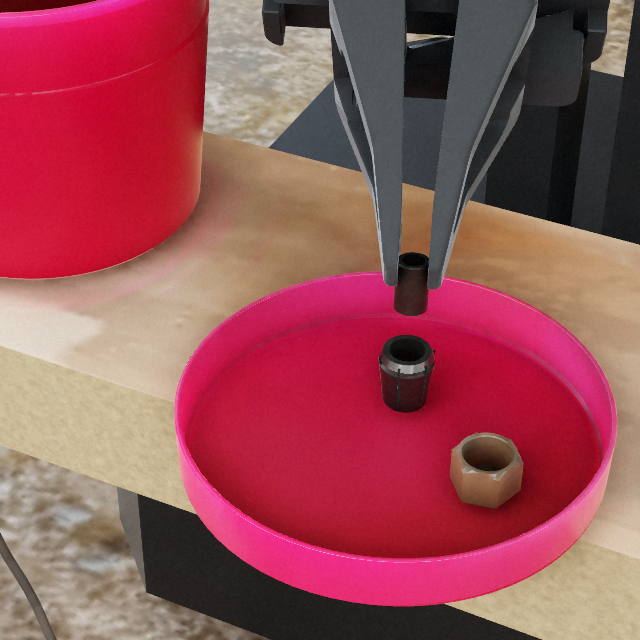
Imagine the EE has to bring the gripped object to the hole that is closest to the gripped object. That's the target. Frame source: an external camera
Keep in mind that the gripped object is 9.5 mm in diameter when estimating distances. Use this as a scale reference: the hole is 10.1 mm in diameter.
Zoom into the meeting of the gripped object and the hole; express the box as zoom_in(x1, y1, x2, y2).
zoom_in(340, 230, 490, 380)
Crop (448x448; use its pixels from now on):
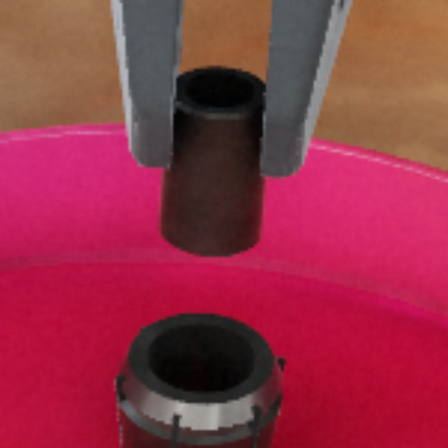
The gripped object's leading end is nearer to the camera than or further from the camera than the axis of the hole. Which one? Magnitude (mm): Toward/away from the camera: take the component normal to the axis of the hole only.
2 mm further
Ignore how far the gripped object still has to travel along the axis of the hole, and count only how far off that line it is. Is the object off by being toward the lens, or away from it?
Away from the lens, 2 mm.
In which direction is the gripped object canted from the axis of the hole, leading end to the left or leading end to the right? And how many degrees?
0.7° left
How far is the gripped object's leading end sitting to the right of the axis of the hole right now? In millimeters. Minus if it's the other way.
0
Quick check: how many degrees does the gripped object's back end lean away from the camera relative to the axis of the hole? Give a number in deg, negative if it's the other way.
6.9
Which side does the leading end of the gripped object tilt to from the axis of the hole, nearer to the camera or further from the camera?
Nearer
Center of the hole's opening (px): [201, 358]
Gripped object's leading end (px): [210, 233]
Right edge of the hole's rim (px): [256, 361]
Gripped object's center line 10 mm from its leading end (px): [216, 138]
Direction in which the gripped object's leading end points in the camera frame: [-0.03, 0.85, 0.52]
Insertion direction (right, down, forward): [-0.01, 0.79, 0.62]
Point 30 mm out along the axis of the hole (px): [215, 97]
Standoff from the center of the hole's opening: 13 mm
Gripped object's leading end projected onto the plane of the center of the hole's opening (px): [204, 346]
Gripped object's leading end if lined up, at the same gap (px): [207, 244]
